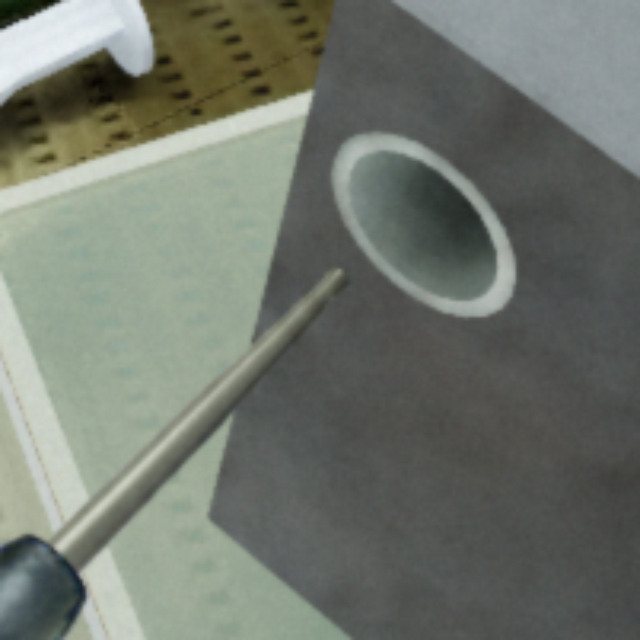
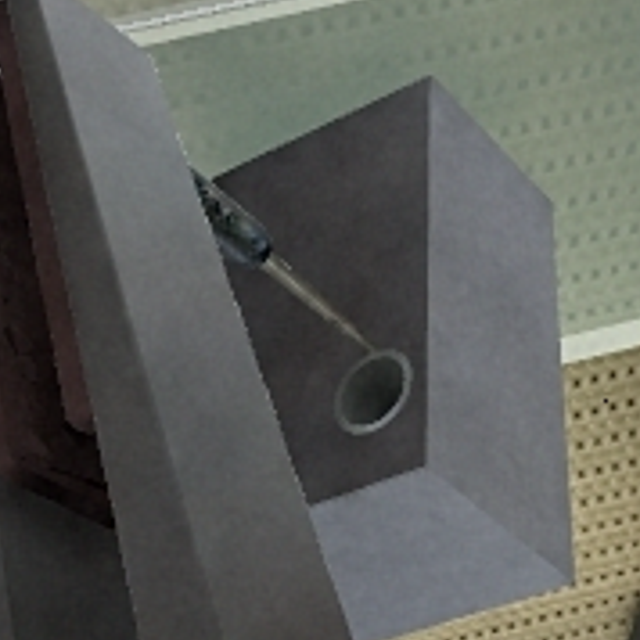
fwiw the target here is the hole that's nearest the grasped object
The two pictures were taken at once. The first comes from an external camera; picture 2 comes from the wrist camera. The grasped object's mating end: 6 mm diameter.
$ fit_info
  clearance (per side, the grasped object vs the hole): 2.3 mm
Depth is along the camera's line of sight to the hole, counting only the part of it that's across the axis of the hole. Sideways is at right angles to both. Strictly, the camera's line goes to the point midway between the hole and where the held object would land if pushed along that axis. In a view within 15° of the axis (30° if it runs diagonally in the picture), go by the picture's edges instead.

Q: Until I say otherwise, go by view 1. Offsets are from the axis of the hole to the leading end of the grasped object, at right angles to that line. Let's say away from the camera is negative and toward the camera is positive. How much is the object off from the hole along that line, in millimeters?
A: -4.4 mm
